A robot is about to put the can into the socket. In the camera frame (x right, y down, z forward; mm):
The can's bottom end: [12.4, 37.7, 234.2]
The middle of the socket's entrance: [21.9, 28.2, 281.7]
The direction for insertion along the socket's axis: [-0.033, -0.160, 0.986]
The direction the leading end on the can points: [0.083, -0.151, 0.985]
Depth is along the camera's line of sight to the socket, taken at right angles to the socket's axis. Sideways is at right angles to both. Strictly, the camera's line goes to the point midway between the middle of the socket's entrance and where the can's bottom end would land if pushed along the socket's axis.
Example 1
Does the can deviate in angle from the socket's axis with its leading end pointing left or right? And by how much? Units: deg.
Right, 6°

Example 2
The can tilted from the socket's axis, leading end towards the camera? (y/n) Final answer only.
No

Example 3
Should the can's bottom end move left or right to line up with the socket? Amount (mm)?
Right, 11.0 mm
